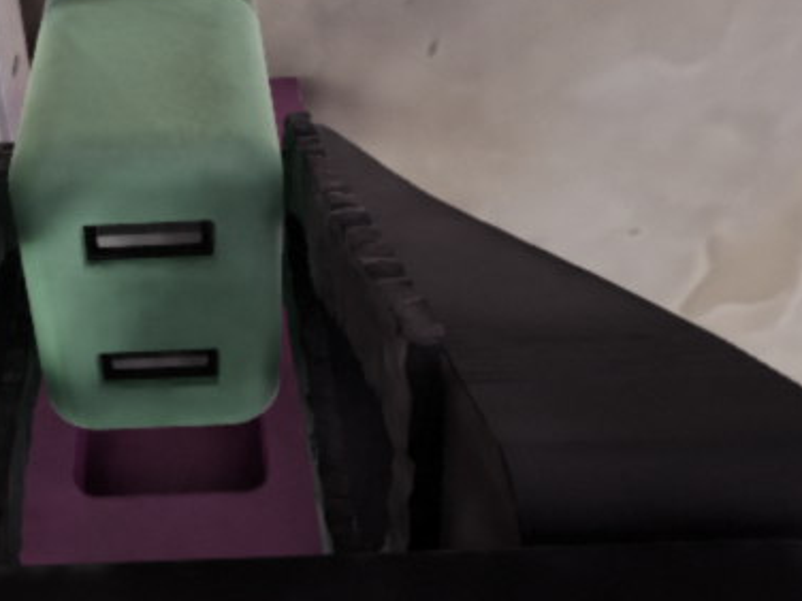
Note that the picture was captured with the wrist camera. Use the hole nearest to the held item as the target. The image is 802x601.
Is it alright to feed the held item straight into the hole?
No. Tilt the held item's back end 4 deg toward the viewer, pivoting on its leading end. Shift the held item 10.3 mm away from the viewer. Then push it straight in.

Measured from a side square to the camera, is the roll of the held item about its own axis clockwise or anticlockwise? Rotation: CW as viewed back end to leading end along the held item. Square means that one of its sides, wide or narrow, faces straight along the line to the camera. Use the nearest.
clockwise

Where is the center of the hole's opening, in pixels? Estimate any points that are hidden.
[170, 359]

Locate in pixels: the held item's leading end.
[165, 296]

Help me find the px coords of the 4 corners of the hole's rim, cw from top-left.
[90, 256], [247, 249], [271, 490], [71, 497]

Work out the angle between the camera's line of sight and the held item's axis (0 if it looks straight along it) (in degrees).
45

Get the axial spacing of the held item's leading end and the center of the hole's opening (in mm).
26.3

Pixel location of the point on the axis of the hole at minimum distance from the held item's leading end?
[161, 241]

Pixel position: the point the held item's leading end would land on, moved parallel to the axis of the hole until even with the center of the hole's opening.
[173, 414]

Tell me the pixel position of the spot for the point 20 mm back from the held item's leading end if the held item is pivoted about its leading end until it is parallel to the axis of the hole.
[157, 185]
